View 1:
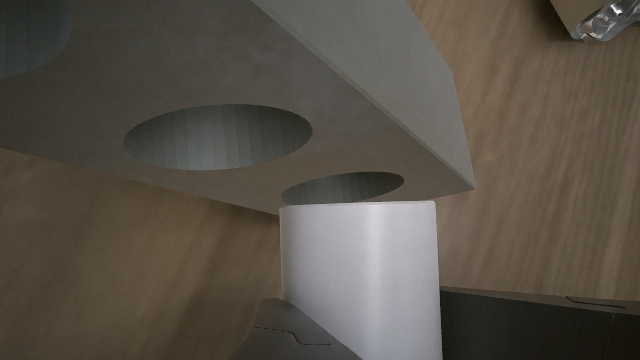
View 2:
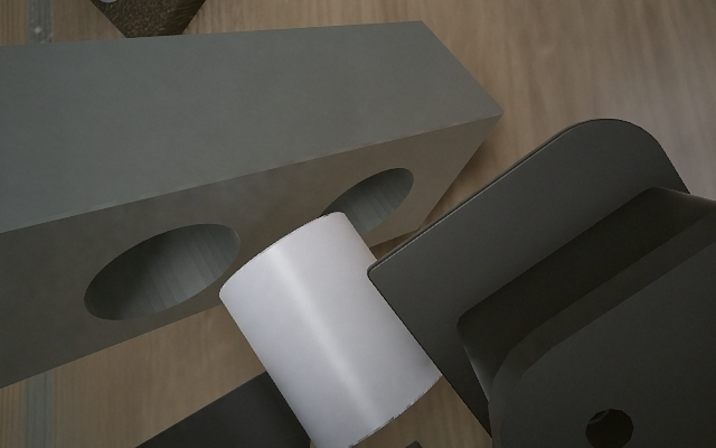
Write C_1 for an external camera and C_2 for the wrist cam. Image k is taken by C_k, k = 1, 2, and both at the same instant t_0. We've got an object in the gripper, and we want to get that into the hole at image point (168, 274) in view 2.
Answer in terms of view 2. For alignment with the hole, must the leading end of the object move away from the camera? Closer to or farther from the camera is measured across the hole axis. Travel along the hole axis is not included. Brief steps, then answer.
View 2: leading end at (283, 254), hole at (168, 274)
View 1: leading end at (356, 203), hole at (220, 142)
Let g be the gap along the axis, d the offset away from view 2's camera, and s the offset to the right in view 2
s ≈ 25.4 mm
In view 2 it looks 7.1 mm out along the axis: 0.89 g + 0.44 d - 0.05 s = 7.1
In view 1 it looks 27.8 mm across the axis (right is positive): -0.54 d + 0.84 s = 27.8
Solving: g = 15.3 mm, d = -12.0 mm
So: Yes

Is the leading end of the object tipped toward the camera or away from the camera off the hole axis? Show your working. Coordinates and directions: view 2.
If it were straight, the object would be seen about 67° from end-on
It's seen about 80° from end-on
Its back end leans 80 - 67 = 13° away from the camera, so its leading end points toward the camera
So: Toward

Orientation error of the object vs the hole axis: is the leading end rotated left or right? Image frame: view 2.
Left

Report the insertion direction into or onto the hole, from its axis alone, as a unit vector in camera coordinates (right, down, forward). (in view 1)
[-0.13, -0.96, 0.26]

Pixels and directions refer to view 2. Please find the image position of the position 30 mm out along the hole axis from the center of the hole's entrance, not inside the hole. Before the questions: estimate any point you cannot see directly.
(221, 380)

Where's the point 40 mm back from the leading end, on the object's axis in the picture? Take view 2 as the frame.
(383, 404)

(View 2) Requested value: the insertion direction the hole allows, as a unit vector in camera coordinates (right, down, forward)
[-0.53, -0.77, 0.36]

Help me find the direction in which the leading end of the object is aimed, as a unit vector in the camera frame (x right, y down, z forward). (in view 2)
[-0.57, -0.81, 0.14]

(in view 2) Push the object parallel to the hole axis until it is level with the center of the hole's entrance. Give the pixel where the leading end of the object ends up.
(252, 203)

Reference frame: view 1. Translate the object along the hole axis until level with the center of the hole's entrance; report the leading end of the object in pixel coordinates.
(346, 138)

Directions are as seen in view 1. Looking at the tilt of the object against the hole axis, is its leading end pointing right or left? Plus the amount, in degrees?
Right, 5°

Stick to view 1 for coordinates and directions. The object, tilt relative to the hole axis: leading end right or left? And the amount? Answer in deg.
Right, 5°

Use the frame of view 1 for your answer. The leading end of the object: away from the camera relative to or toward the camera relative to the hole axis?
Away

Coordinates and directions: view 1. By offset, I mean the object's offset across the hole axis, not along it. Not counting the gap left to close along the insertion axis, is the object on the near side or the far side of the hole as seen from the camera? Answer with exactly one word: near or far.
far
